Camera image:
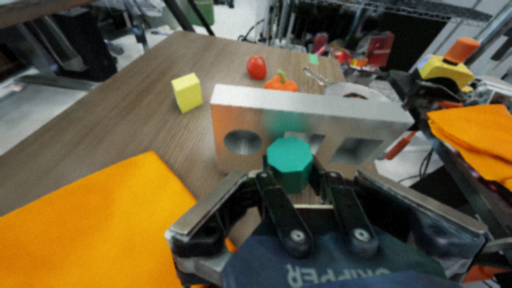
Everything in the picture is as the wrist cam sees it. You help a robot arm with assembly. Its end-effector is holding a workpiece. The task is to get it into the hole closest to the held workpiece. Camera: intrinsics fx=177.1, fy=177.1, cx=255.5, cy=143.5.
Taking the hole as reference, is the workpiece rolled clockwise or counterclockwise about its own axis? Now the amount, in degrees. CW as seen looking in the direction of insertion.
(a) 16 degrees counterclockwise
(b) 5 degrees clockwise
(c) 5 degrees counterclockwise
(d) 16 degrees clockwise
a
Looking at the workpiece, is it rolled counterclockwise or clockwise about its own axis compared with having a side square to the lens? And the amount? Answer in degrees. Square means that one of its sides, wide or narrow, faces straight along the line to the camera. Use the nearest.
clockwise, 3 degrees
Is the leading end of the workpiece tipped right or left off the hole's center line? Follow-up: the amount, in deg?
left, 1 degree
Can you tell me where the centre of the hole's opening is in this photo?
(299, 147)
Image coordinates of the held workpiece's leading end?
(287, 150)
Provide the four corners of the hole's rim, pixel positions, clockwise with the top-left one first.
(285, 131), (326, 135), (310, 161), (276, 158)
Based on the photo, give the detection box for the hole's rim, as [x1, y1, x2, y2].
[276, 131, 326, 161]
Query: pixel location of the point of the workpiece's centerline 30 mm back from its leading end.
(291, 177)
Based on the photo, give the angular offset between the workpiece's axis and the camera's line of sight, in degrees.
52 degrees
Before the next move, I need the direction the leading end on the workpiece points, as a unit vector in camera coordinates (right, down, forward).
[0.00, -0.75, 0.66]
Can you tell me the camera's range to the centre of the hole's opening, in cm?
18.0 cm
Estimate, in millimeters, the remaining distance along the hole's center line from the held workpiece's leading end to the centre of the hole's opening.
2.3 mm
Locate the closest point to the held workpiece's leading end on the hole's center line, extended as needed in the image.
(299, 149)
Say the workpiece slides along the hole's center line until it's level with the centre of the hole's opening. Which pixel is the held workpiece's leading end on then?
(287, 149)
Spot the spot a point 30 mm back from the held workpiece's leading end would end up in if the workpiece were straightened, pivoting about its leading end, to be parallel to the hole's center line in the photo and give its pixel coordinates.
(290, 177)
